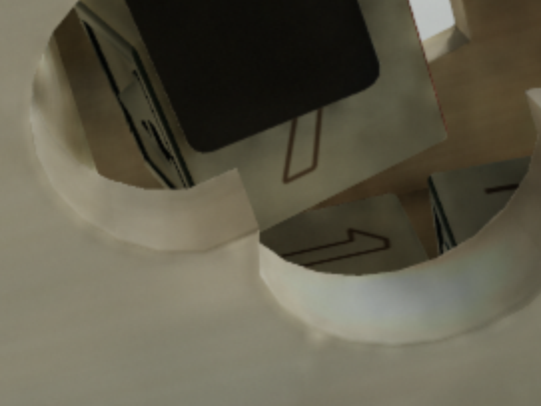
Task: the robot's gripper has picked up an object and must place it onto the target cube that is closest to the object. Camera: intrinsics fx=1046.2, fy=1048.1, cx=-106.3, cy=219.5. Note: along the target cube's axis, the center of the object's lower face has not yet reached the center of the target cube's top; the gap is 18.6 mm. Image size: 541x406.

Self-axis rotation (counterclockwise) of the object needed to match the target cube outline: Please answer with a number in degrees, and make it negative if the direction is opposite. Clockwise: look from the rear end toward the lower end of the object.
-16

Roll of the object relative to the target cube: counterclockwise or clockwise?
Counterclockwise

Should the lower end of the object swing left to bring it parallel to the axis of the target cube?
Yes

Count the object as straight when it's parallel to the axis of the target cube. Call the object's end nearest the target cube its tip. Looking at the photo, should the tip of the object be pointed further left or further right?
It should be pointed further left.

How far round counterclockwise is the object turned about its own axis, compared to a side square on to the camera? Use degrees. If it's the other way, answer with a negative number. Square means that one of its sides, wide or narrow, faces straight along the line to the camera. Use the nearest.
15
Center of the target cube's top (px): [310, 266]
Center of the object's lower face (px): [283, 155]
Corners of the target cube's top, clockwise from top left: [194, 233], [395, 187], [457, 307], [215, 353]
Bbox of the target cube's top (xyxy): [194, 187, 457, 353]
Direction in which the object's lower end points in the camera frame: [0.47, 0.78, 0.41]
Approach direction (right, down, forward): [0.36, 0.82, 0.44]
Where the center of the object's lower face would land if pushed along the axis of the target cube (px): [308, 266]
